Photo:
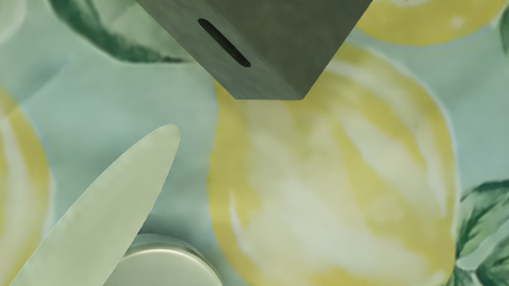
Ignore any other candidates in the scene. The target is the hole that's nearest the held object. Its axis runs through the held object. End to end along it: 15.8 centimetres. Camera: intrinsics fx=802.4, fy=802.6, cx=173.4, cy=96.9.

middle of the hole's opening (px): (224,43)
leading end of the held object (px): (175,126)
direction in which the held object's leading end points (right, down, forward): [0.53, -0.69, 0.48]
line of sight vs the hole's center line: 68 degrees
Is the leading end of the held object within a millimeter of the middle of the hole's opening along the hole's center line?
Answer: no
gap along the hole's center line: 17.6 mm
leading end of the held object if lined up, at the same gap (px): (167,118)
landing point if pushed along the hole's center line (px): (231,52)
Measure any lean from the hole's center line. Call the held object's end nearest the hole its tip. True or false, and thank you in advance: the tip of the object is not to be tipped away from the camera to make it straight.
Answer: True
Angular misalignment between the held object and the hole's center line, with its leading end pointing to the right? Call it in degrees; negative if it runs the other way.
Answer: 0
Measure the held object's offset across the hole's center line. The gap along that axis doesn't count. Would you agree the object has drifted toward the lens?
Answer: No
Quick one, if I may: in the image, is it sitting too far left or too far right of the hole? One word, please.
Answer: right
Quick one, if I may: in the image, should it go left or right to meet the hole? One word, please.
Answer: left
